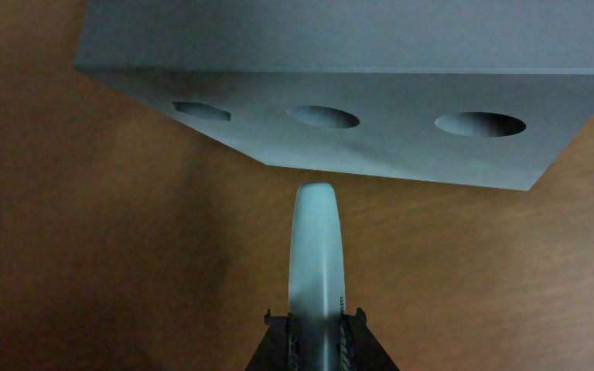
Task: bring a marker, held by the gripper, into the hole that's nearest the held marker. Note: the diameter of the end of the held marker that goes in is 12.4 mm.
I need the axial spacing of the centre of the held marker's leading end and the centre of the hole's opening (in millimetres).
12.1 mm
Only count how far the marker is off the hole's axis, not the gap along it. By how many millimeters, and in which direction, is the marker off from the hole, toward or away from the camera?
8.9 mm away from the camera
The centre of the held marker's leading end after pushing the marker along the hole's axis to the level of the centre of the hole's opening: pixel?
[323, 129]
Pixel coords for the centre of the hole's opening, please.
[323, 117]
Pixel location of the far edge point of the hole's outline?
[321, 127]
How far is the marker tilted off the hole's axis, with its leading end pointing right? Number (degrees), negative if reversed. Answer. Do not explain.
-10
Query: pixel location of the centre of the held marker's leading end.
[315, 182]
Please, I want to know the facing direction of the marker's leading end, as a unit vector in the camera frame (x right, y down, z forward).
[-0.01, -1.00, 0.07]
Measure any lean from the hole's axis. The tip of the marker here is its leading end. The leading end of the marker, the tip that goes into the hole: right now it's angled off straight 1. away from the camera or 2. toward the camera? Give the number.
2
